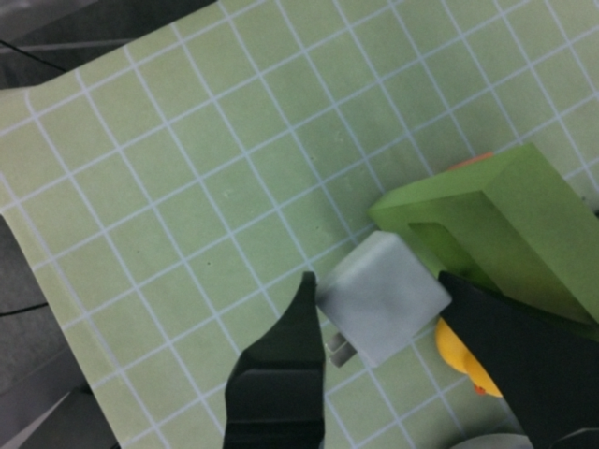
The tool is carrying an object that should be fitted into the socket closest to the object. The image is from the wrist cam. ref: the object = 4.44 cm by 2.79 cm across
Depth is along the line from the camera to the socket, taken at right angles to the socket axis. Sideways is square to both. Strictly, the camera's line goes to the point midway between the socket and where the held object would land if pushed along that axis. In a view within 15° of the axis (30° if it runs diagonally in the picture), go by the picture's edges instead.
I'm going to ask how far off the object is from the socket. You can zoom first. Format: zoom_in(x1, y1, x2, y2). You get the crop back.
zoom_in(270, 140, 570, 440)
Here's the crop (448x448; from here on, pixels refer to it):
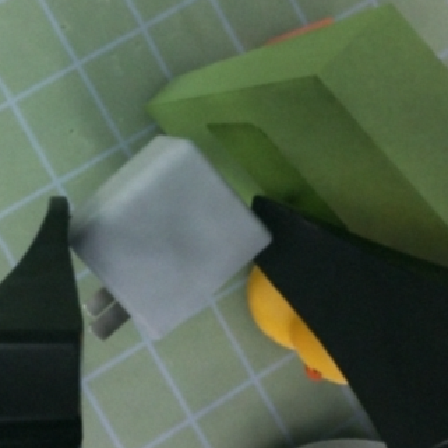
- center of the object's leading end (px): (213, 179)
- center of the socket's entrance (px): (268, 172)
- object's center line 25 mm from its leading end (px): (161, 225)
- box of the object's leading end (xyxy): [161, 132, 278, 236]
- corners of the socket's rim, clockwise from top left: (202, 123), (254, 122), (353, 233), (280, 210)
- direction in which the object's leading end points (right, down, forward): [0.75, -0.66, 0.00]

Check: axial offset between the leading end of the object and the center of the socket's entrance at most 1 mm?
no
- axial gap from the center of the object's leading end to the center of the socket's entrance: 14 mm
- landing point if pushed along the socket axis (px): (242, 151)
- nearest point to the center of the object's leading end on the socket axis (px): (239, 200)

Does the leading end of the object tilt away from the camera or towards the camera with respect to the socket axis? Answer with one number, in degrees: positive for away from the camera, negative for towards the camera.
-2

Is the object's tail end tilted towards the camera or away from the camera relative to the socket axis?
away

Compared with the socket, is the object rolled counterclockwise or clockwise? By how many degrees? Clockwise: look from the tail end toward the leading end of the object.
0°

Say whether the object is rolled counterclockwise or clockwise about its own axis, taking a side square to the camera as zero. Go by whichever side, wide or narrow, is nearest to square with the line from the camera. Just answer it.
clockwise

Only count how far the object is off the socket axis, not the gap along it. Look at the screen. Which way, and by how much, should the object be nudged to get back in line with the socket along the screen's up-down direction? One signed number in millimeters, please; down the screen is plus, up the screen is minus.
+10 mm

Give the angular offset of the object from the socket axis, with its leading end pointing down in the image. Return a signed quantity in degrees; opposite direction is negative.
2
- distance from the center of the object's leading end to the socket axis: 10 mm
